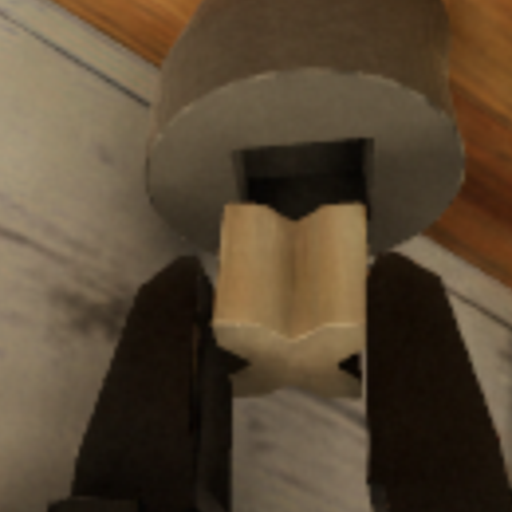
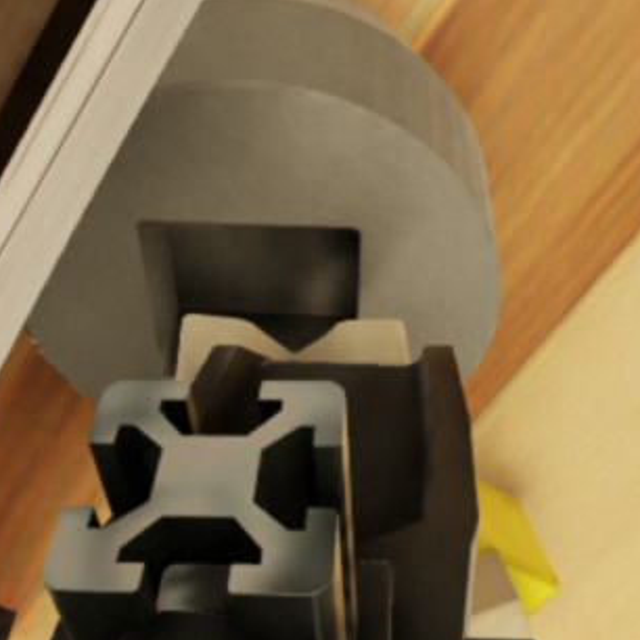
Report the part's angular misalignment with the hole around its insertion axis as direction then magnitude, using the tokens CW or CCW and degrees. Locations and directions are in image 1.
CW 3

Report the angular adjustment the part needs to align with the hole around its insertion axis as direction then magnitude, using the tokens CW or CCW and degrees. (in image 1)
CCW 3

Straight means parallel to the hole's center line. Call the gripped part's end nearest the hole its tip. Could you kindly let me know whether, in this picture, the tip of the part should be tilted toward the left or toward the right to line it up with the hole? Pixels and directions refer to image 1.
The tip should be tilted toward the left.

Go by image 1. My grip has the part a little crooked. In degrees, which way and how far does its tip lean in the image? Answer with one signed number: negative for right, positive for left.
-4°

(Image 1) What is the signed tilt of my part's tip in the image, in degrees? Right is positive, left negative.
4°

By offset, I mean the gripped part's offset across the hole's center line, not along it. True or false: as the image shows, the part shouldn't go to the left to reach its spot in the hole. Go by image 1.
True

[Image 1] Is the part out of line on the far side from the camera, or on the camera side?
On the camera side, 6.2 mm.

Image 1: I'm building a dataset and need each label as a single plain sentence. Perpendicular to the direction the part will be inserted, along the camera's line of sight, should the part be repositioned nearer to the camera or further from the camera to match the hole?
It should be repositioned further from the camera.

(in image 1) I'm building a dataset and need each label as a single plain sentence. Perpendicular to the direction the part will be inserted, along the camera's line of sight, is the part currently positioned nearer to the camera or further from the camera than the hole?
It is positioned nearer to the camera.

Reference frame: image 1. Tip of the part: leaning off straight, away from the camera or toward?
Away
